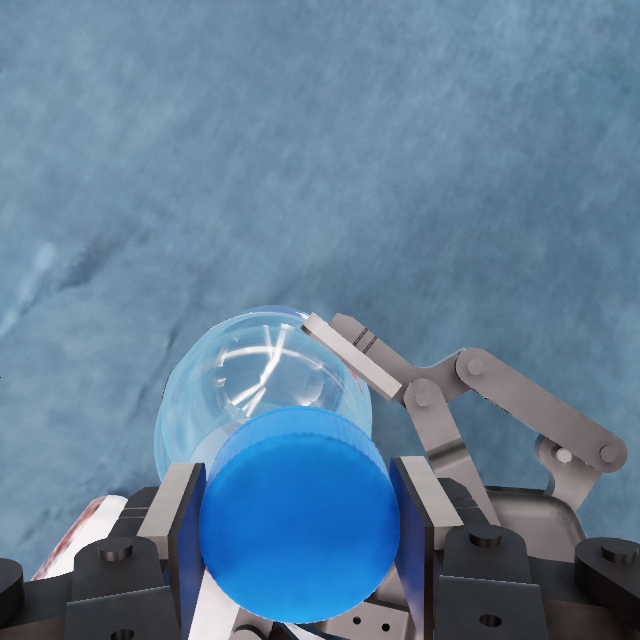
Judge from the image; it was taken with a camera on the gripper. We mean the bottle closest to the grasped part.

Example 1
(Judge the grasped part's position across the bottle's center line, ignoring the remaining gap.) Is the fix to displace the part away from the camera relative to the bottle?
Yes
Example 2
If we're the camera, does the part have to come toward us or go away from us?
away from us
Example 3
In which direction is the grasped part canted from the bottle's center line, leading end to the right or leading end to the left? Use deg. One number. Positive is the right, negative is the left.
0
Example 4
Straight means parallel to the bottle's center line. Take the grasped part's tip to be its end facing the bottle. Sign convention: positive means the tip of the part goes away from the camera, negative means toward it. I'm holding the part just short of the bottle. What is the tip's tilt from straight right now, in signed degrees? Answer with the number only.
-5
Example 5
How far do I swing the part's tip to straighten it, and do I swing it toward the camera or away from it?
5°, away from the camera
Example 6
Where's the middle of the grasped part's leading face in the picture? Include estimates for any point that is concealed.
(298, 492)
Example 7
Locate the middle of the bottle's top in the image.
(256, 490)
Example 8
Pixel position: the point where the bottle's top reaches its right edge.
(330, 491)
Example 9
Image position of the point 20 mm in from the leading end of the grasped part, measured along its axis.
(300, 533)
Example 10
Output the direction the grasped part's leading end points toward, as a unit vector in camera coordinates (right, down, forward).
[-0.05, -0.16, 0.99]
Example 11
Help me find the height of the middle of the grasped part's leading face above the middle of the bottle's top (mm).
4.0 mm
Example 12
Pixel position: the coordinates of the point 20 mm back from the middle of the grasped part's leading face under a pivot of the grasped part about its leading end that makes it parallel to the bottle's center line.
(300, 524)
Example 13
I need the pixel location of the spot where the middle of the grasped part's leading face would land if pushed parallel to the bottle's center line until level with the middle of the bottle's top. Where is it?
(298, 486)
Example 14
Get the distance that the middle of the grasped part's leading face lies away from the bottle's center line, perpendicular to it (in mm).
9.6 mm
